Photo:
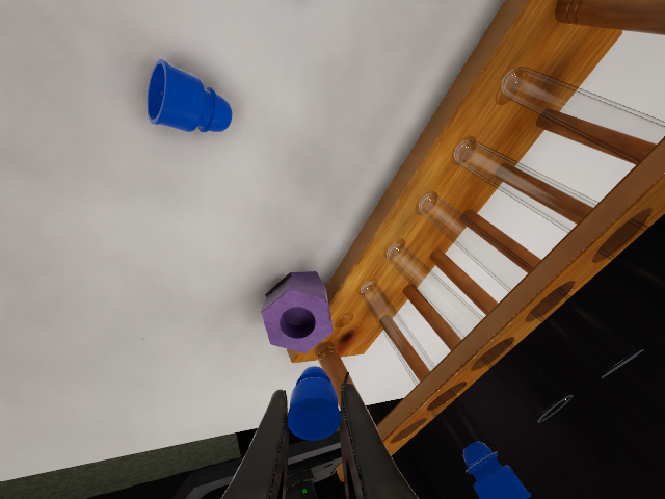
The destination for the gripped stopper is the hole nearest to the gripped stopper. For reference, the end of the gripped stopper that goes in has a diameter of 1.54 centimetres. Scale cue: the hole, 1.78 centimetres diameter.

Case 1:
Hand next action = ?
Move the gripped stopper 8 mm left and 3 mm farther from the camera. Then guide it straight in.
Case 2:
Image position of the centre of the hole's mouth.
[297, 323]
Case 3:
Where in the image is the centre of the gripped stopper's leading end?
[313, 374]
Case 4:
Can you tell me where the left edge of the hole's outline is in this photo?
[279, 322]
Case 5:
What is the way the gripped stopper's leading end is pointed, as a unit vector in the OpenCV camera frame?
[-0.06, -0.29, 0.96]
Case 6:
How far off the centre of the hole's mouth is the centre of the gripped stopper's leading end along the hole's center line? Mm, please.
40 mm
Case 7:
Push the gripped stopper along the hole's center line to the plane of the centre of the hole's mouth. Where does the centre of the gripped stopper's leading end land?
[314, 318]
